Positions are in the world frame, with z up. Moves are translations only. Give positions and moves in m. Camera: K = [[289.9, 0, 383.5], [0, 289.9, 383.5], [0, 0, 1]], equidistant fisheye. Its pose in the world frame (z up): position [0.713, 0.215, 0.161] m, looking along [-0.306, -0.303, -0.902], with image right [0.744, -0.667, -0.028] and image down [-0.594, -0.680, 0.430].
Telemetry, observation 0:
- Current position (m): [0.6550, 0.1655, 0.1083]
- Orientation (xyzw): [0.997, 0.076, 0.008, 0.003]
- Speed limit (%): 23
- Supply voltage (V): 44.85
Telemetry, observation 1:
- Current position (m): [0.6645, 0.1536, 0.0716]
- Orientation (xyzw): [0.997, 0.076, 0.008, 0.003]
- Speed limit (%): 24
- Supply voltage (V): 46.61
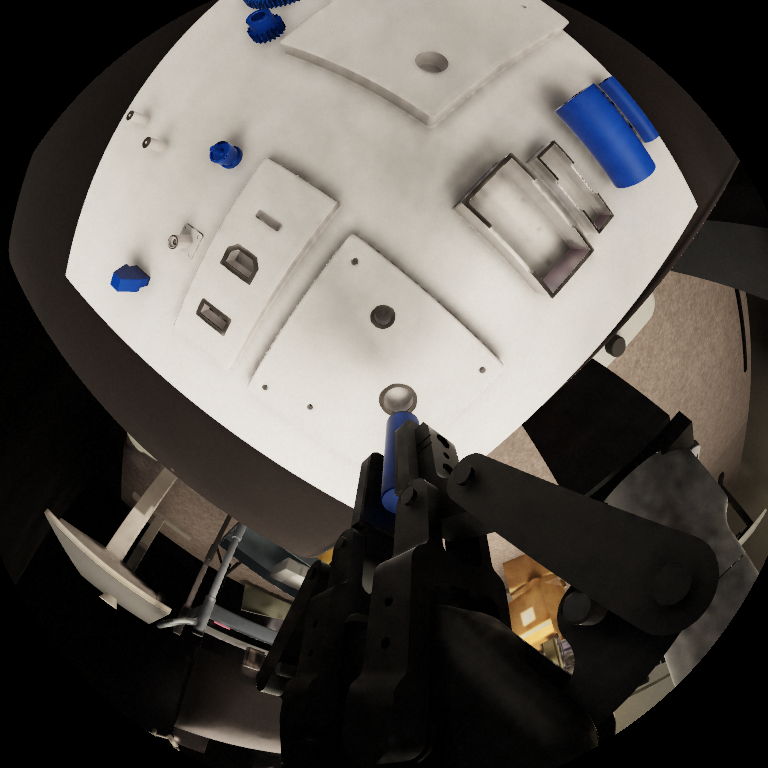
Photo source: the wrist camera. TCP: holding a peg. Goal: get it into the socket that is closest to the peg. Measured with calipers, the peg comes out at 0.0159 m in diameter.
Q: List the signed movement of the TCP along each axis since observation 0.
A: [0.0095, -0.0119, -0.0367]
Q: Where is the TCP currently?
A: [0.6645, 0.1536, 0.0716]
